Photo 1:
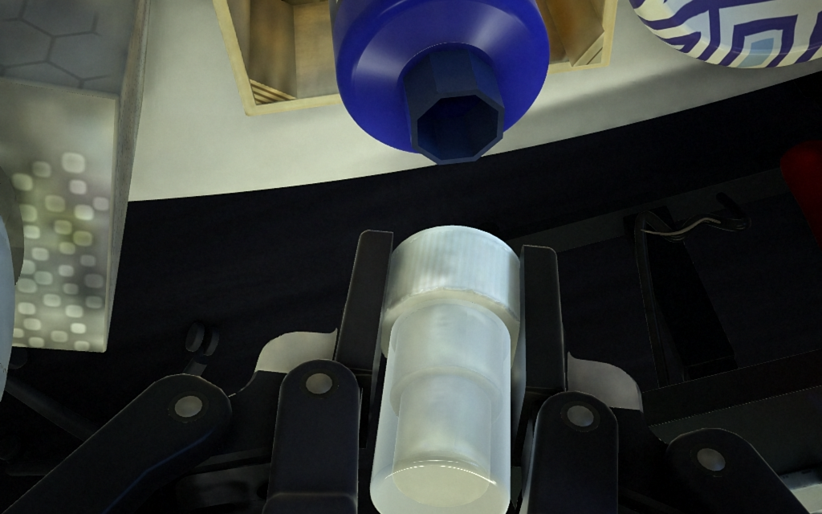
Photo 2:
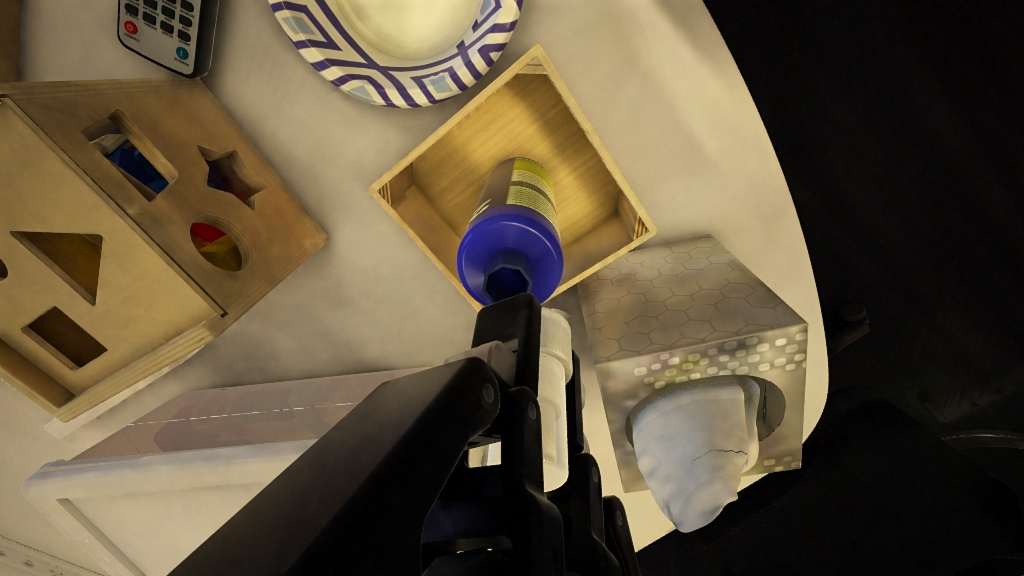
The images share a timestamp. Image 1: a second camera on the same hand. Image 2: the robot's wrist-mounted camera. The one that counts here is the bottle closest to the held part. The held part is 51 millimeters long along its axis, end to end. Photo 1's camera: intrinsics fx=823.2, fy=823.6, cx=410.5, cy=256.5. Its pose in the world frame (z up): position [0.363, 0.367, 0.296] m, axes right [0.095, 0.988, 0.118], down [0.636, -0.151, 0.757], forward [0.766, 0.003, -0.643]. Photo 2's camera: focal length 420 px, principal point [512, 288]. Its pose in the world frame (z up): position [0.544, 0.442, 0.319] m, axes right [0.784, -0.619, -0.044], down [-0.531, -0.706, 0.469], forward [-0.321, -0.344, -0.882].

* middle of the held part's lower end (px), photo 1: [454, 279]
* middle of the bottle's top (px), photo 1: [457, 128]
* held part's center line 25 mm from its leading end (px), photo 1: [447, 373]
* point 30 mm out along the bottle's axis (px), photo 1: [480, 229]
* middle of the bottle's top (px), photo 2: [507, 286]
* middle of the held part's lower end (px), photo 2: [531, 332]
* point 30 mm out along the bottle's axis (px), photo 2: [502, 324]
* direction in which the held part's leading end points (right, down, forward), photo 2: [0.06, -0.67, 0.74]
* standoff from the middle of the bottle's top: 34.9 mm
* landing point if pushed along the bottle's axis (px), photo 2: [531, 287]
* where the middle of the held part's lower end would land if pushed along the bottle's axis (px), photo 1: [431, 160]
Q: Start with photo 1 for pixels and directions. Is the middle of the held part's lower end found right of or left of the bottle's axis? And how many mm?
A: 7.2 mm left
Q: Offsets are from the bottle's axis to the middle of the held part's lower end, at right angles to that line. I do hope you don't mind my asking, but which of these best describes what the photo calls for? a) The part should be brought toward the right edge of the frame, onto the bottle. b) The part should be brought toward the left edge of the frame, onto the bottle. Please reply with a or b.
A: a
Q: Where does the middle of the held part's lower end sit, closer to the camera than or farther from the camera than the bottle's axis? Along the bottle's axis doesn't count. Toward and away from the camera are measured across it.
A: farther
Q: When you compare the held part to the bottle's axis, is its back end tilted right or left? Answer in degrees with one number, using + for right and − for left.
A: -10
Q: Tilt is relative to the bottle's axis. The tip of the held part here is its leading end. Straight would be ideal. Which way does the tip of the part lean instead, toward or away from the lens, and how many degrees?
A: Away from the lens, 11°
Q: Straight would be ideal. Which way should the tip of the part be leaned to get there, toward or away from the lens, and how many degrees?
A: Toward the lens, 11°
